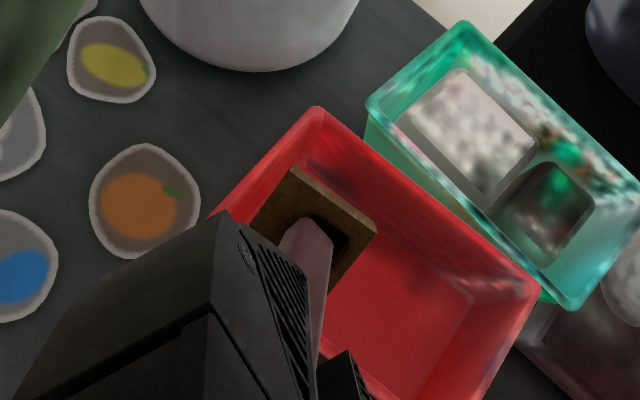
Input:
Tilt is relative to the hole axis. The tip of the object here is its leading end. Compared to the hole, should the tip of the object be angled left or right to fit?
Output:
Left.
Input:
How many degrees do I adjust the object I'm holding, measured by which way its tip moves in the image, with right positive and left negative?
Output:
-2°
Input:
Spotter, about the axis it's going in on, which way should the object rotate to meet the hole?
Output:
Counterclockwise
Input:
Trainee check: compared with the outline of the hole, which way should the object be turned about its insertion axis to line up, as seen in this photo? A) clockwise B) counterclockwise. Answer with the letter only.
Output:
B
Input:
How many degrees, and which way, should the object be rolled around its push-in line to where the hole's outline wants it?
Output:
11° counterclockwise.
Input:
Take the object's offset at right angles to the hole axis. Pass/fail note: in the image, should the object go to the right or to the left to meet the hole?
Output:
To the right
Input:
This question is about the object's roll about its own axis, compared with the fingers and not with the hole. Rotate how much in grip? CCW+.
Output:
-13°
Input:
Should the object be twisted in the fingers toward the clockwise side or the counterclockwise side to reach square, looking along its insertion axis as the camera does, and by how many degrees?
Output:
the clockwise side, 13 degrees
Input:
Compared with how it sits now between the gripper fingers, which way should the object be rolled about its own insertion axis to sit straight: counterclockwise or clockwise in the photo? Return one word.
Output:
clockwise
